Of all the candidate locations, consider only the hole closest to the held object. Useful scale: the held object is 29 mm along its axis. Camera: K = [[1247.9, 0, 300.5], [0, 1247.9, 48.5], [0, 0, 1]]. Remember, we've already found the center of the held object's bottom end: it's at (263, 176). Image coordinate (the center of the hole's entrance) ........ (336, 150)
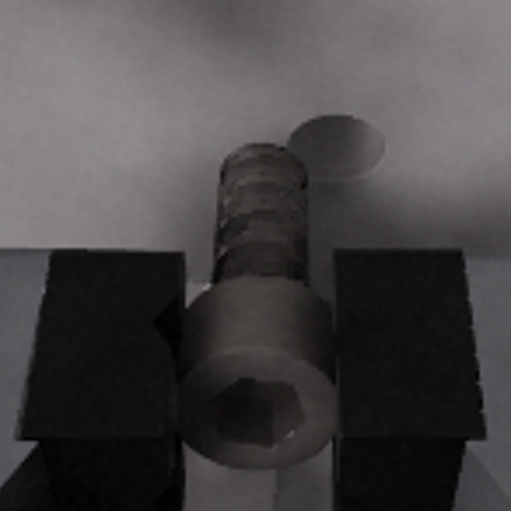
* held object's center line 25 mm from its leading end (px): (257, 378)
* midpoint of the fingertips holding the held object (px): (259, 280)
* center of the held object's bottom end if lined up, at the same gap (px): (336, 163)

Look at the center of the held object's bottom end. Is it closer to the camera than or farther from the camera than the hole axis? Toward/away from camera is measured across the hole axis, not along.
farther
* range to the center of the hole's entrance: 11.5 cm

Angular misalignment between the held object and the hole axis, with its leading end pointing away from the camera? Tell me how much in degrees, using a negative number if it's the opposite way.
12
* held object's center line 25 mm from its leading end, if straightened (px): (260, 420)
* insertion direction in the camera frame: [-0.01, -0.68, 0.73]
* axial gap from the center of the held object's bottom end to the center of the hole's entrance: 0.2 cm
